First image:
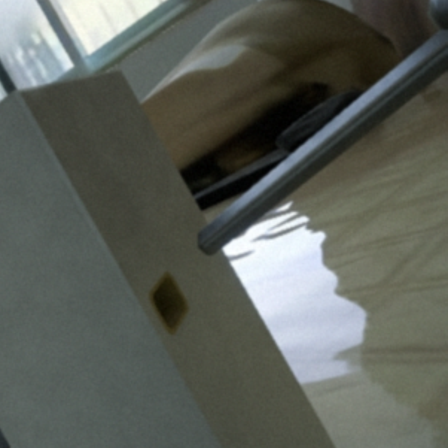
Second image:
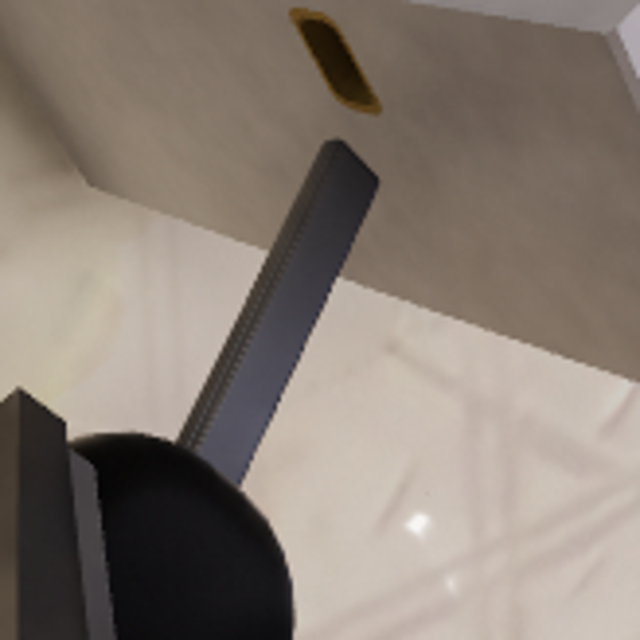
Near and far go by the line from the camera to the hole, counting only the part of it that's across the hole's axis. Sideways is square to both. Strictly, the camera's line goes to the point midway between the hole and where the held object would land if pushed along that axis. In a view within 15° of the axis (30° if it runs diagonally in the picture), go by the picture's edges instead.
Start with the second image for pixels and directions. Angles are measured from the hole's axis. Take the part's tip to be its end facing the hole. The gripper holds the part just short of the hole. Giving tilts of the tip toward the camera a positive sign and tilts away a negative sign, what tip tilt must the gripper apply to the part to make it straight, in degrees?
+12°

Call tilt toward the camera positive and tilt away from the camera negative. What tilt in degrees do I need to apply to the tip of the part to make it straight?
+12°

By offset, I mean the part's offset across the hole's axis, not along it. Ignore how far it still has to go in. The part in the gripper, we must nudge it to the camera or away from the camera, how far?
Away from the camera, 1 mm.

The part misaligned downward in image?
Yes

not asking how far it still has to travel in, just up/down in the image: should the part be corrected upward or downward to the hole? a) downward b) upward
b

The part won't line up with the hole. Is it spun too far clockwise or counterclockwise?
It's spun 9° too far counterclockwise.

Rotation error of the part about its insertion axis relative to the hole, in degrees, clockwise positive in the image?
-9

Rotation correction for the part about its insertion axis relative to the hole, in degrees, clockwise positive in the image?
+9

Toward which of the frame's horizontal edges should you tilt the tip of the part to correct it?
Toward the bottom edge

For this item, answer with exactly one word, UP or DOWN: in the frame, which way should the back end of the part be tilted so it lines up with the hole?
UP
